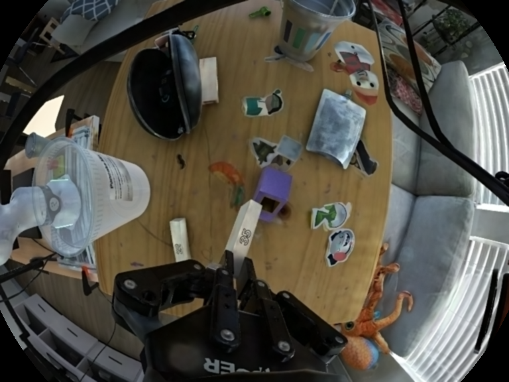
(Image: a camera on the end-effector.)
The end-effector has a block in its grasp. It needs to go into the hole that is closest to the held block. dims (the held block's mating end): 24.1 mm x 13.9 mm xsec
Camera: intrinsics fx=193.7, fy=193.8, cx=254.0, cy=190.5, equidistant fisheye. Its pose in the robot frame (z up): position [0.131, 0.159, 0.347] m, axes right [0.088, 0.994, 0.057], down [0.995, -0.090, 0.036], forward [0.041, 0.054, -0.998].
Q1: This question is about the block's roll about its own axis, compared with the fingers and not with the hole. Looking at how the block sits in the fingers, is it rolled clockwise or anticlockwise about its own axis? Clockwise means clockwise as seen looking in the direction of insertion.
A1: Clockwise
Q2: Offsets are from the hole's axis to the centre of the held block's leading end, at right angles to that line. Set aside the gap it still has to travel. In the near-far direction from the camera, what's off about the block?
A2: It's too near the camera.
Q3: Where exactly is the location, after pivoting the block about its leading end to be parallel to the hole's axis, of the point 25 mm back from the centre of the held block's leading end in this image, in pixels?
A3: [244, 227]
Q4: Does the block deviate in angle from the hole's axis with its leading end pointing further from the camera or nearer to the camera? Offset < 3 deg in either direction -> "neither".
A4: neither
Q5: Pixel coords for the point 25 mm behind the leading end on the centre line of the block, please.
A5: [243, 227]
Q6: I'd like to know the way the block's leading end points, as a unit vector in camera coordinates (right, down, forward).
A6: [0.28, -0.80, 0.53]
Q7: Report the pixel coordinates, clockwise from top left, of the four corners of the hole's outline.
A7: [264, 196], [280, 202], [272, 213], [257, 207]
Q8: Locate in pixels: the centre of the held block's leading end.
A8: [251, 205]
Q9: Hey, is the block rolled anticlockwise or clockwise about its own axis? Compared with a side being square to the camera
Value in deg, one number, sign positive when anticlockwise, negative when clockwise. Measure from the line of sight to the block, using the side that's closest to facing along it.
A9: -20
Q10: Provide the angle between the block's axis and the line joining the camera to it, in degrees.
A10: 62
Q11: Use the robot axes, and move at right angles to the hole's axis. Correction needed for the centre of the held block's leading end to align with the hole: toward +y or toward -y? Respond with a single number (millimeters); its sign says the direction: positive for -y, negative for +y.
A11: -14.9
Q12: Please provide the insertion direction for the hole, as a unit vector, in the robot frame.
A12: [-0.75, 0.36, -0.55]
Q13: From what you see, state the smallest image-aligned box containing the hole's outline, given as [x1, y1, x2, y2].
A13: [257, 196, 280, 213]
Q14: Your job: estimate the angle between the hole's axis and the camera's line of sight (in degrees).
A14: 60
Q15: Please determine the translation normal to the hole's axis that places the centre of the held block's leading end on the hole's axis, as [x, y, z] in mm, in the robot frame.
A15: [10.4, 14.9, -4.2]
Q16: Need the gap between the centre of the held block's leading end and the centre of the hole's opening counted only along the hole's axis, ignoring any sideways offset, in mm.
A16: 10.8
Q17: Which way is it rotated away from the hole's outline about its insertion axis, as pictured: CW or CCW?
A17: CW
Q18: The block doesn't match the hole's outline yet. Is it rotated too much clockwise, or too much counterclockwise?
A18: It's rotated too much clockwise.
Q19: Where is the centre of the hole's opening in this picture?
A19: [268, 205]
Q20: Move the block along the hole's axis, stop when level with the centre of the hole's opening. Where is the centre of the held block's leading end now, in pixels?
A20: [254, 197]
